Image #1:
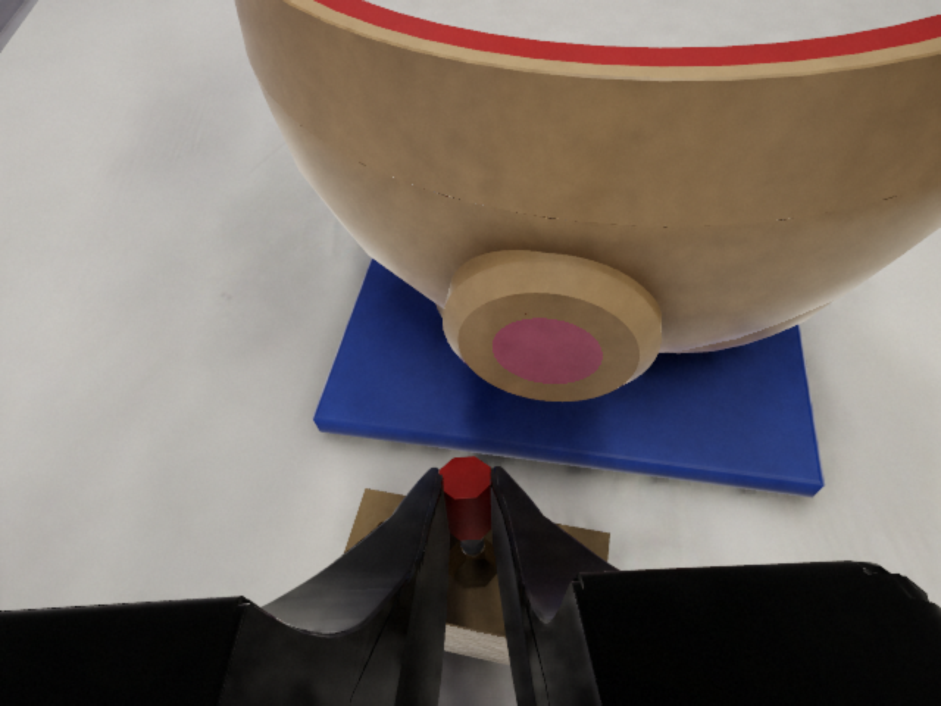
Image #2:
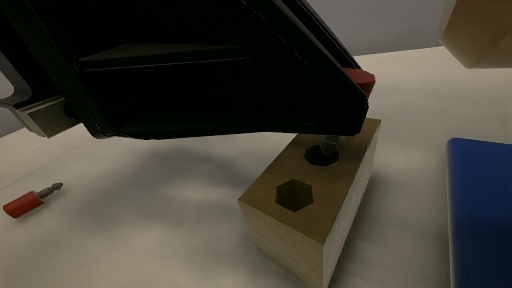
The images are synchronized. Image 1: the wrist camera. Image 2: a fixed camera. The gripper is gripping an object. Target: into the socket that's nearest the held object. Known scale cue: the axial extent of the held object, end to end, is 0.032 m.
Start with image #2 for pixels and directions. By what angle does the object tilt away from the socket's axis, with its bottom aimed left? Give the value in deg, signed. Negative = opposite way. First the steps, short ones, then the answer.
Bottom at [325, 154]
30 mm back along its center line: [351, 79]
If it were straight, that would be at [326, 78]
The difference has a component of 25.3 px right
At about 3.62 px/mm, that's 25.3 / 3.62 = 7.0 mm
Its top leans asin(7.0 / 30) = 13° that way, so its bottom points left
Answer: 13

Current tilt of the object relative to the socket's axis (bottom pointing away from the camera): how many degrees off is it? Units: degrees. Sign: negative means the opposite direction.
2
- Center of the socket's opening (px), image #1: [473, 561]
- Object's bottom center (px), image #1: [473, 553]
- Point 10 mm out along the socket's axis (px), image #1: [471, 548]
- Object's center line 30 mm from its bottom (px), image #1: [465, 480]
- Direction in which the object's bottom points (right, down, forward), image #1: [0.07, 0.76, 0.65]
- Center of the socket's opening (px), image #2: [321, 154]
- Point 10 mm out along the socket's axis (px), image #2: [320, 134]
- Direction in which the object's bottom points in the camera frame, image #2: [-0.02, 0.77, 0.64]
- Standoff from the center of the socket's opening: 0.8 mm
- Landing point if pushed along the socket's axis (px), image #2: [325, 155]
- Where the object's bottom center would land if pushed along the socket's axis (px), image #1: [474, 554]
